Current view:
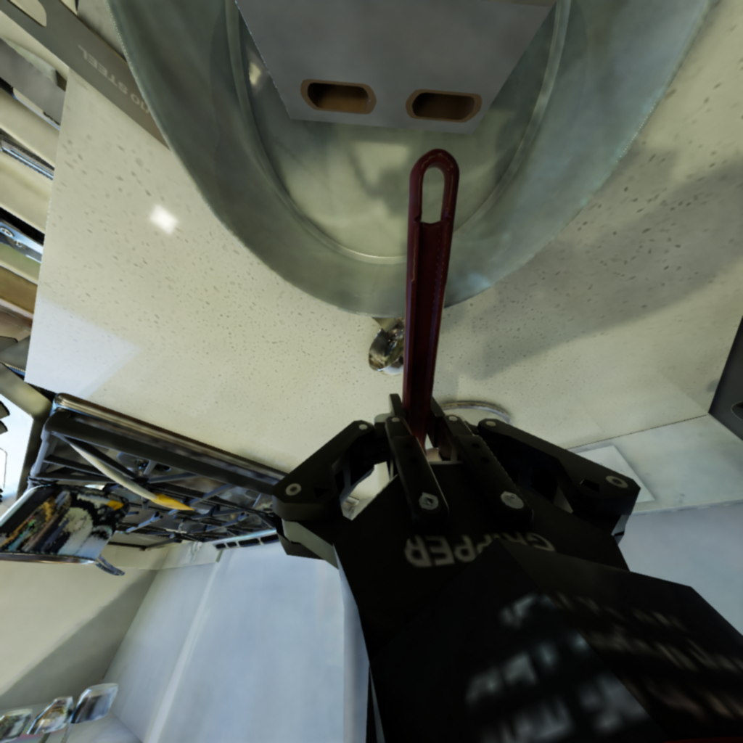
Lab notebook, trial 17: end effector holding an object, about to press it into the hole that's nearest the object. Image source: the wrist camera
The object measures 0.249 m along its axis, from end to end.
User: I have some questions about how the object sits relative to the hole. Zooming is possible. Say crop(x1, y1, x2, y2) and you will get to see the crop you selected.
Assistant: crop(310, 40, 580, 310)
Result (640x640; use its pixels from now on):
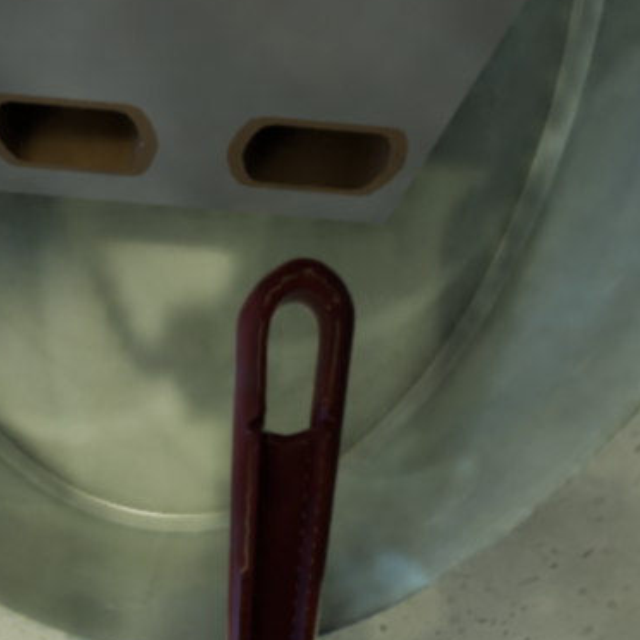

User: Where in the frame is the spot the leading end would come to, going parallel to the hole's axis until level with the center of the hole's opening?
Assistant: [312, 159]

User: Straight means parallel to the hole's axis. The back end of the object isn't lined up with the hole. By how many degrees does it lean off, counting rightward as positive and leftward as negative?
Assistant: +4°

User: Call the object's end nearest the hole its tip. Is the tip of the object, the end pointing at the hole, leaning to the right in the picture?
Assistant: No

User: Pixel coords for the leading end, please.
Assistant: [299, 259]

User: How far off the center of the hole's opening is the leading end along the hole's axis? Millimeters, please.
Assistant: 12 mm

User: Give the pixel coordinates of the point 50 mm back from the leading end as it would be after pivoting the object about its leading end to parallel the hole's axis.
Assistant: [258, 583]

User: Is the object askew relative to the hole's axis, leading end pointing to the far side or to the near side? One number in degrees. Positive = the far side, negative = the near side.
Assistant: -9

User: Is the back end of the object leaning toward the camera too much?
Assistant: No

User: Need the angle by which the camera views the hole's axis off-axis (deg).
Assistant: 60°

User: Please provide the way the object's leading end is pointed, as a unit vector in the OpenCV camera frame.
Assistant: [-0.03, -0.89, -0.46]

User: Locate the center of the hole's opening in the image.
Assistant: [315, 159]
